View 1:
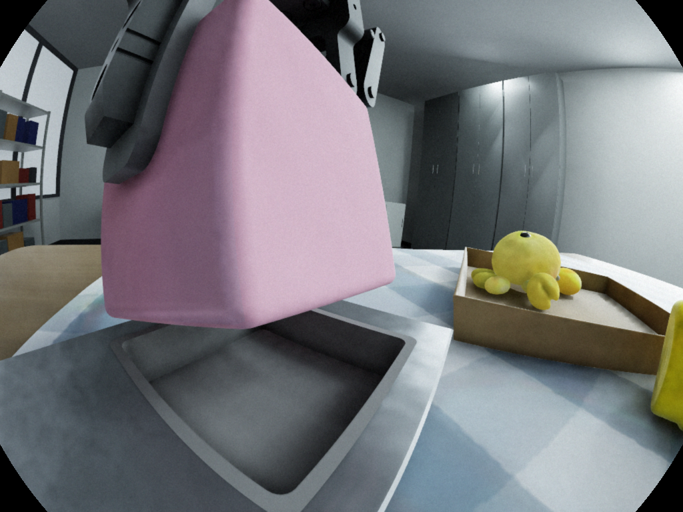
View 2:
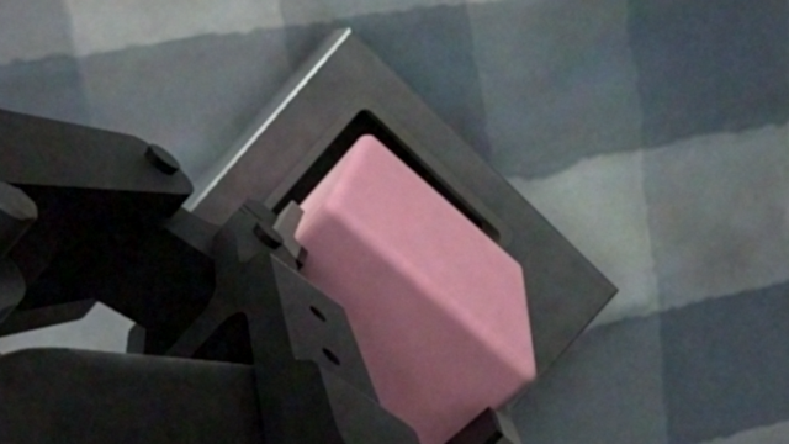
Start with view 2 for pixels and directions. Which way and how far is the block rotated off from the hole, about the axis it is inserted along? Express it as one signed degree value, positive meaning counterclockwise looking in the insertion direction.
+3°
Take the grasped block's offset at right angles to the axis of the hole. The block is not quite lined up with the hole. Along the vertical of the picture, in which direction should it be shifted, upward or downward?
Upward
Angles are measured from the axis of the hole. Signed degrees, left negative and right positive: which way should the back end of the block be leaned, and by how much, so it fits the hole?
+19°
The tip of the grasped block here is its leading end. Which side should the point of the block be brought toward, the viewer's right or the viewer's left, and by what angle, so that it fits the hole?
The viewer's left, 19°
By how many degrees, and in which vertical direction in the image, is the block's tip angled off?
8° up
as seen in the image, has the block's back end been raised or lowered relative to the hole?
it's been lowered.
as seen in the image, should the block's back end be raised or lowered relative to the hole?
it should be raised.
